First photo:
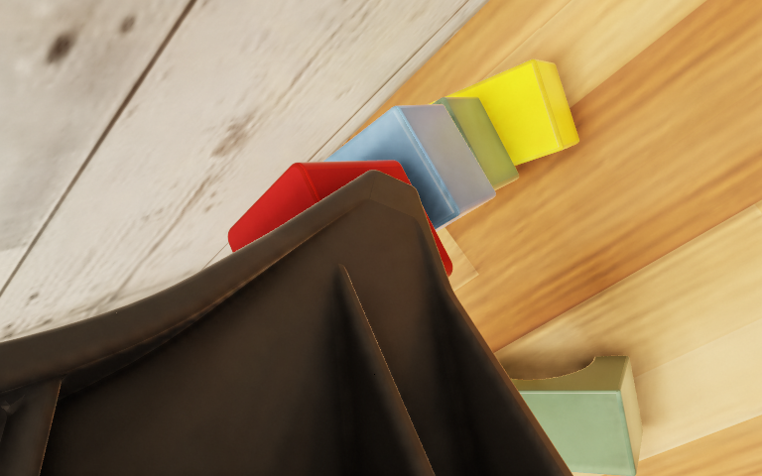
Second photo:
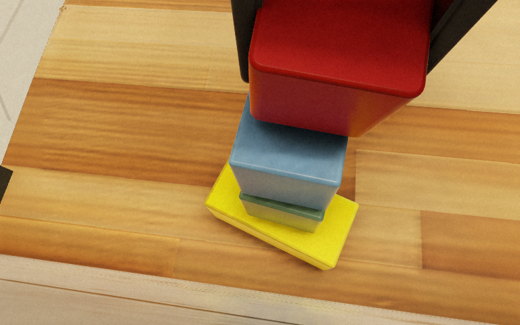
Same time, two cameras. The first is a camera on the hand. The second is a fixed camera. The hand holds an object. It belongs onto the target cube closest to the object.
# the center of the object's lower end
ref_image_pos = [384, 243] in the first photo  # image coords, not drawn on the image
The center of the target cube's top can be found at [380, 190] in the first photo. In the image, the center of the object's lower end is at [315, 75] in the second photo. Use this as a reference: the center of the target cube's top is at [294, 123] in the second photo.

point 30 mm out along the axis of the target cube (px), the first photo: [306, 213]
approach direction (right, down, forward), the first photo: [0.48, -0.22, 0.85]
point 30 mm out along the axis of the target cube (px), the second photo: [299, 45]
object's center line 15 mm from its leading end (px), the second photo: [328, 45]
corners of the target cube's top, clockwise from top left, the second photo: [253, 69], [357, 85], [341, 186], [226, 163]
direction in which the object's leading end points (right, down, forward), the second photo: [-0.02, 0.15, 0.99]
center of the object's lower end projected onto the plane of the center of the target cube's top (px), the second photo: [313, 88]
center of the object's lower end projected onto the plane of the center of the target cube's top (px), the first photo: [395, 238]

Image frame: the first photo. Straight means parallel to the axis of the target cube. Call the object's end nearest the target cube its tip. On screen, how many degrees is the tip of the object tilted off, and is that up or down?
8.6°, down

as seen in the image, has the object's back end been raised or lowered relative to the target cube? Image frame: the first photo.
it's been raised.

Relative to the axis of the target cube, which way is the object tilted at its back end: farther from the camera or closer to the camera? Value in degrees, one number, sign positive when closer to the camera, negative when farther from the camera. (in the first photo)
-9.3

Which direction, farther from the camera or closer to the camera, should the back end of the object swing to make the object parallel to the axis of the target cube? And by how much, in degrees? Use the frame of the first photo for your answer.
9.3° closer

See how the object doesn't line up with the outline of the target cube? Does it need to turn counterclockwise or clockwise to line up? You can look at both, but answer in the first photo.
clockwise

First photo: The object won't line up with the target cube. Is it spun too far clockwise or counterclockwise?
It's spun 2.4° too far counterclockwise.
